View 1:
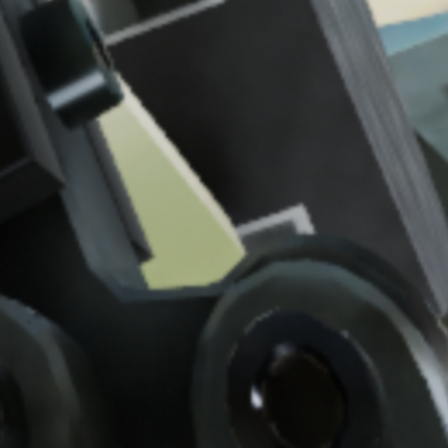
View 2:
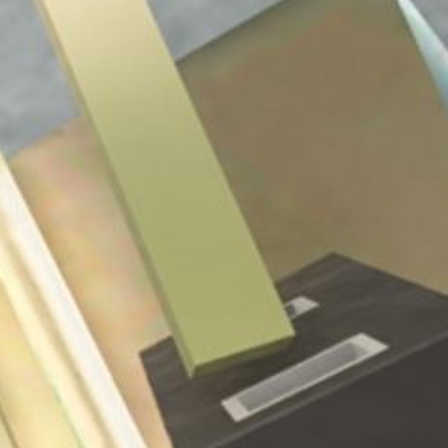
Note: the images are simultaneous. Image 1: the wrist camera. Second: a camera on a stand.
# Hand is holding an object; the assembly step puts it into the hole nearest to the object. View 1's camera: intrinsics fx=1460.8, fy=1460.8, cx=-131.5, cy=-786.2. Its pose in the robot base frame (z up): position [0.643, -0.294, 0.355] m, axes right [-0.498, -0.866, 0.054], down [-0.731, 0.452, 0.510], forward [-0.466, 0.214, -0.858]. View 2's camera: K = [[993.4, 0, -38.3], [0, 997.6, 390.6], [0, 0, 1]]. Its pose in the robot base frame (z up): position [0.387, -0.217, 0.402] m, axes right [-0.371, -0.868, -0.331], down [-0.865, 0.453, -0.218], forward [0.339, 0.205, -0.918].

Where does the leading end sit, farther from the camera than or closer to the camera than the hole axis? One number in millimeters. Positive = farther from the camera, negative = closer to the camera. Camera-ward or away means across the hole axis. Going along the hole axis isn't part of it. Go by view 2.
+3.0
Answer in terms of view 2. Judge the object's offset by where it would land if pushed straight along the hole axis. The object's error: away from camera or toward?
Away from the camera.
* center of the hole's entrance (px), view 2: (300, 376)
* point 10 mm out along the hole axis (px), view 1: (235, 293)
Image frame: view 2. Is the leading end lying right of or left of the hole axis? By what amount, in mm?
left, 5.9 mm
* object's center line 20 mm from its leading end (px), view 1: (146, 211)
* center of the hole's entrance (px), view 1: (249, 276)
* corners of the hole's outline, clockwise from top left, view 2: (235, 397), (351, 340), (371, 353), (246, 413)
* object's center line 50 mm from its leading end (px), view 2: (117, 69)
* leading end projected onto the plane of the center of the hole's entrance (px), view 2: (257, 389)
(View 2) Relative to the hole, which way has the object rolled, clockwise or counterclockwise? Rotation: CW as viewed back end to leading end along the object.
counterclockwise
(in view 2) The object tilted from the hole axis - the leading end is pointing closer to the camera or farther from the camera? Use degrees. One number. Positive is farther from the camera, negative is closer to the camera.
-26
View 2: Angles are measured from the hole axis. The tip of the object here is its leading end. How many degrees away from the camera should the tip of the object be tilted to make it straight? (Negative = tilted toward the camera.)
26°
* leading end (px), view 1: (193, 266)
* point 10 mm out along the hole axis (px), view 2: (268, 313)
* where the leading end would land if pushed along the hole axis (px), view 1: (201, 259)
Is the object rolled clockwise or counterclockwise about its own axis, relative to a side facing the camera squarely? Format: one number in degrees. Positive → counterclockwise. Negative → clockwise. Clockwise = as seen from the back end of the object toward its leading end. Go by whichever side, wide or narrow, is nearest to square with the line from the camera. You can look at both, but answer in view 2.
+13
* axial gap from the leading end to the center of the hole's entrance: 4.8 mm
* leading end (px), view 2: (242, 359)
